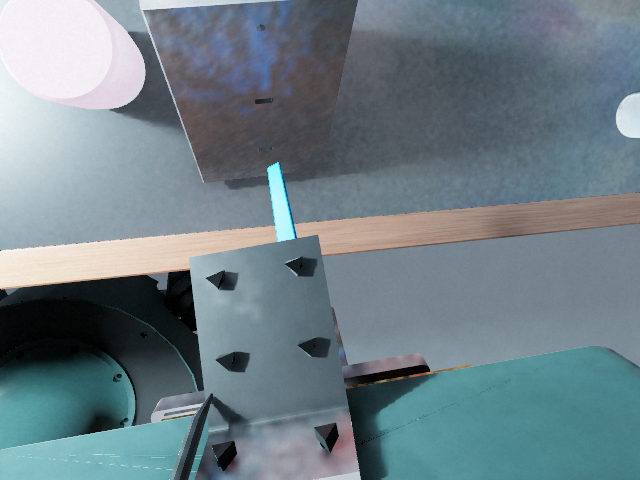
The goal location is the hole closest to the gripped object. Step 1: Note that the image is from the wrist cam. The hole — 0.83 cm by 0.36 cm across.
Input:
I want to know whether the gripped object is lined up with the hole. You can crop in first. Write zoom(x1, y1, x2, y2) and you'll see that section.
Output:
zoom(200, 70, 400, 270)
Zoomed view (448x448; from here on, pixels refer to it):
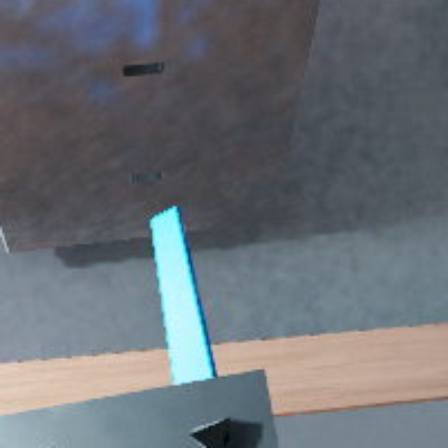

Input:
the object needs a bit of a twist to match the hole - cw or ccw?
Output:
cw

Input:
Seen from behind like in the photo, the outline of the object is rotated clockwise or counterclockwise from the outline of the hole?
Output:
counterclockwise

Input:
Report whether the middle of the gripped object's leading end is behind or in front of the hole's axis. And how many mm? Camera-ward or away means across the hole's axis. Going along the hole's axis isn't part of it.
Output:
4 mm behind

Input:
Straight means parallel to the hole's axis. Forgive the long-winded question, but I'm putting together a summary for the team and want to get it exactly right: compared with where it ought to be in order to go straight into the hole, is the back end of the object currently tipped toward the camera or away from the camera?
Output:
Away

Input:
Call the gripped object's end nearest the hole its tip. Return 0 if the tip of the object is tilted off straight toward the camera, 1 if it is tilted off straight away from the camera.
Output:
0
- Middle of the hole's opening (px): (143, 69)
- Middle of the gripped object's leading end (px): (165, 211)
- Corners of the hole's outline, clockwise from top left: (122, 66), (164, 62), (164, 72), (123, 76)
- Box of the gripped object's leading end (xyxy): [149, 205, 180, 216]
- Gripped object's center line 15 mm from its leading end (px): (178, 284)
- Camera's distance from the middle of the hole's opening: 21.5 cm
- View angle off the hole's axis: 56.0°
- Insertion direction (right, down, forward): [-0.17, -0.94, 0.28]
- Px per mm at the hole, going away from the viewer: 2.9
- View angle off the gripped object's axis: 69.3°
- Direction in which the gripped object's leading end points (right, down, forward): [-0.19, -0.97, 0.18]
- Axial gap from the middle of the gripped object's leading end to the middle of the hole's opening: 30 mm
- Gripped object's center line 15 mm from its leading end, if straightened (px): (176, 281)
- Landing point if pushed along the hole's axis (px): (144, 80)
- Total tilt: 5.8°
